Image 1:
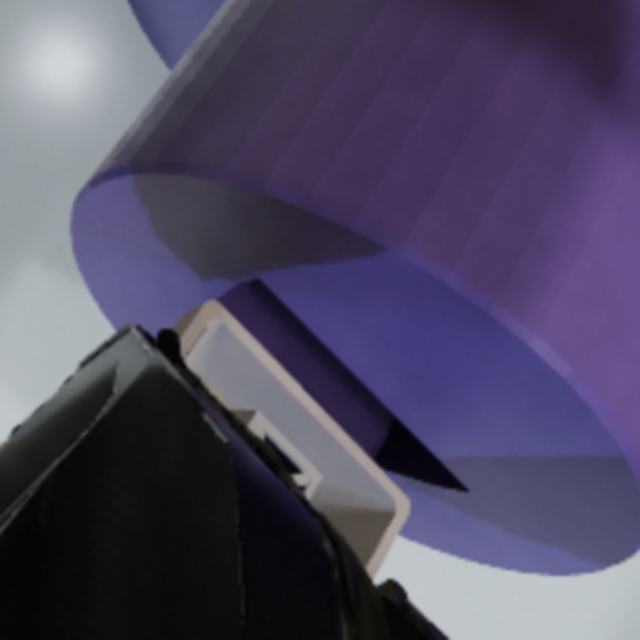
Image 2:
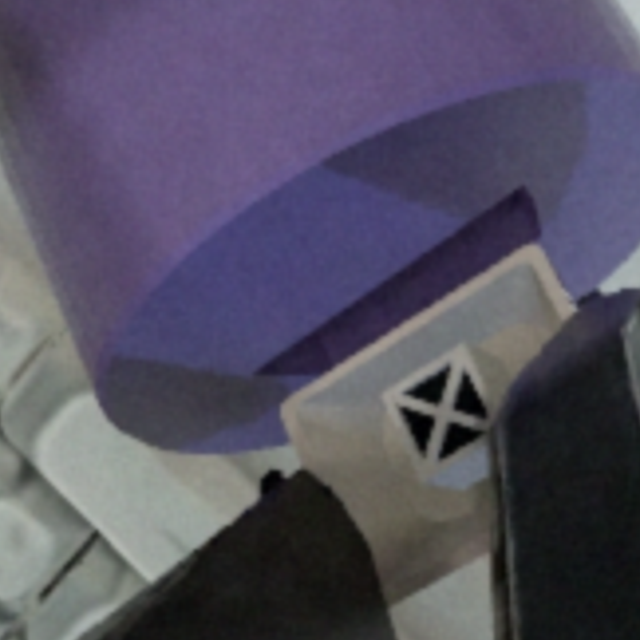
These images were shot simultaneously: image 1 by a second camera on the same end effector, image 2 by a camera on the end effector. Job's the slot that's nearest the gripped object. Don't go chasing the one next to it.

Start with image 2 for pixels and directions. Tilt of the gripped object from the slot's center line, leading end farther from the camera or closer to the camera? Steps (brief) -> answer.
If it were straight, the gripped object would be seen about 69° from end-on
It's seen about 68° from end-on
Its back end leans 69 - 68 = 1° closer to the camera, so its leading end points farther from the camera
Answer: farther

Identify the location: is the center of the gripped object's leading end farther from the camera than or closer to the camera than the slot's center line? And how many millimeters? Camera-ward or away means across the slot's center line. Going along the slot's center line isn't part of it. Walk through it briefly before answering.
Image 2: leading end at (426, 336), slot at (411, 295)
Image 1: leading end at (280, 403), slot at (327, 389)
Let g be the gap along the axis, d the offset away from image 2's camera, and s the offset to the right in image 2
s ≈ -0.4 mm
In image 2 it looks 3.3 mm out along the axis: 0.92 g + 0.39 d = 3.3
In image 1 it looks -2.5 mm across the axis (right is positive): -0.77 d + 0.64 s = -2.5
Solving: g = 2.4 mm, d = 2.9 mm
Answer: 2.9 mm farther

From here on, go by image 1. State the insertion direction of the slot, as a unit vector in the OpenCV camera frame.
[0.54, -0.72, 0.43]

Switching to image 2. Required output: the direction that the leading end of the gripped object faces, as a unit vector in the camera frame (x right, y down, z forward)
[-0.40, -0.86, 0.32]

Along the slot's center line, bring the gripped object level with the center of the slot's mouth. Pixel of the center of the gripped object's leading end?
(413, 311)

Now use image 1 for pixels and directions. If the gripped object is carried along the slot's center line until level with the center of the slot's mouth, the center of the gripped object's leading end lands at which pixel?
(295, 378)
